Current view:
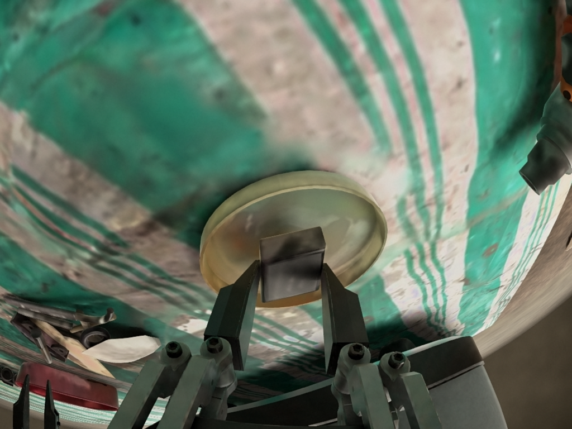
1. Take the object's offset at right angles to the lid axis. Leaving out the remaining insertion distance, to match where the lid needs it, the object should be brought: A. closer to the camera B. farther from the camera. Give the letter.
B
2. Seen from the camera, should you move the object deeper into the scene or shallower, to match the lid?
Deeper
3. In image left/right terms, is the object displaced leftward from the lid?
Yes
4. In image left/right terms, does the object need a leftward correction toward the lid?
No
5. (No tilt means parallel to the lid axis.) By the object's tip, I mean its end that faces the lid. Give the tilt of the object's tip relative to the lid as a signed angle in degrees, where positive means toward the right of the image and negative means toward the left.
+3°
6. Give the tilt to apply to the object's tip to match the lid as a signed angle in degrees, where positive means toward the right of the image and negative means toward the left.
-3°
